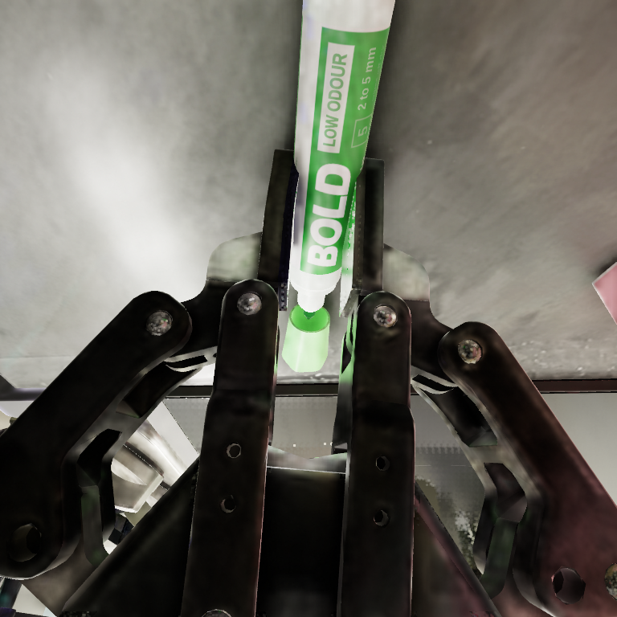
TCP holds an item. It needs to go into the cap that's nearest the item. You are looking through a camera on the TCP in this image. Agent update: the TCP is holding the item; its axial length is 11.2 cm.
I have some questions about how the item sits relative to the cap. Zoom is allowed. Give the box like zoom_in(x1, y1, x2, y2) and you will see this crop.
zoom_in(250, 240, 370, 360)
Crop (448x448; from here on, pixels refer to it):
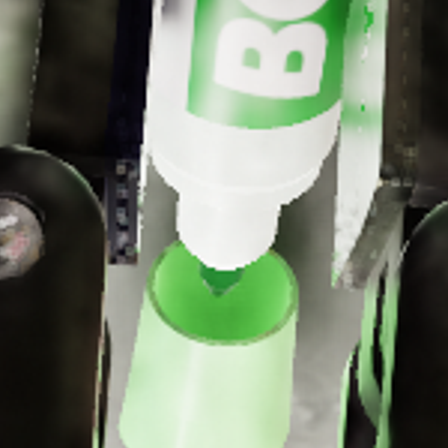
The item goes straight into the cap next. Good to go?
Yes. It's lined up and straight, so slide it straight in.
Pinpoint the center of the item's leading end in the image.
[218, 291]
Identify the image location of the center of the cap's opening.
[222, 287]
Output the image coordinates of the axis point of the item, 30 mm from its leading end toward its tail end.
[247, 56]
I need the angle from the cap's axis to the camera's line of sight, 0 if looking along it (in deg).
42°
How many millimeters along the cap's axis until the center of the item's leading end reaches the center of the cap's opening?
1.6 mm
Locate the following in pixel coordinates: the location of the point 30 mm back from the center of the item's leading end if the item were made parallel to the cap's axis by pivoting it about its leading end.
[248, 54]
